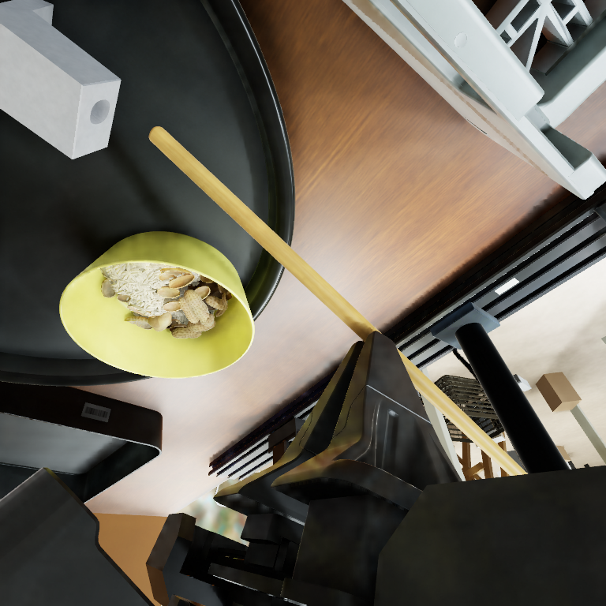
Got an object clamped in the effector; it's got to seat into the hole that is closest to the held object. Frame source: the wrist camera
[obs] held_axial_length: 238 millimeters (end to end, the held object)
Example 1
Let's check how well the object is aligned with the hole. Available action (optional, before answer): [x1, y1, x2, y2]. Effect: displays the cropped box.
[80, 40, 230, 190]
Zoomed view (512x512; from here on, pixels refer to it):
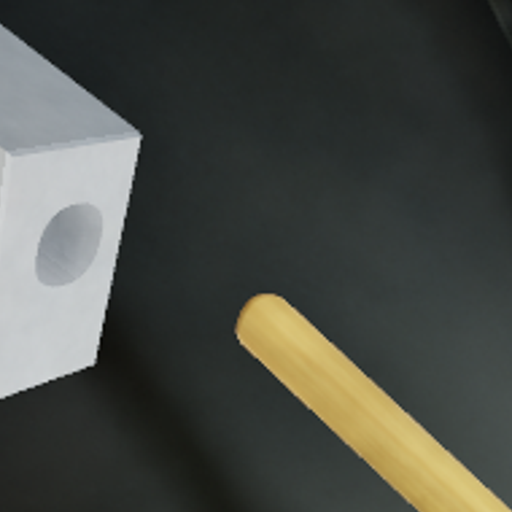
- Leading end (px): [254, 313]
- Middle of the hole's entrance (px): [69, 245]
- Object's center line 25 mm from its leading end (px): [412, 462]
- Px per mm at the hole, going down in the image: 8.6
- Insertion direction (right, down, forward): [-0.80, -0.58, -0.18]
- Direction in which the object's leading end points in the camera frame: [-0.73, -0.68, -0.06]
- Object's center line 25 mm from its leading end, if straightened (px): [434, 450]
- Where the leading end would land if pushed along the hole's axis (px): [87, 187]
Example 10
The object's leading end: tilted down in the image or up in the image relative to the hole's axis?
Up
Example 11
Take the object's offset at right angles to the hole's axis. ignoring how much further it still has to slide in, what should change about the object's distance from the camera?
make it farther
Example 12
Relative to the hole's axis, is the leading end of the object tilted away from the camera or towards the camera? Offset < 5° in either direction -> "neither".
Away
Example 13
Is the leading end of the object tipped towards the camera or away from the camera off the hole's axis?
Away
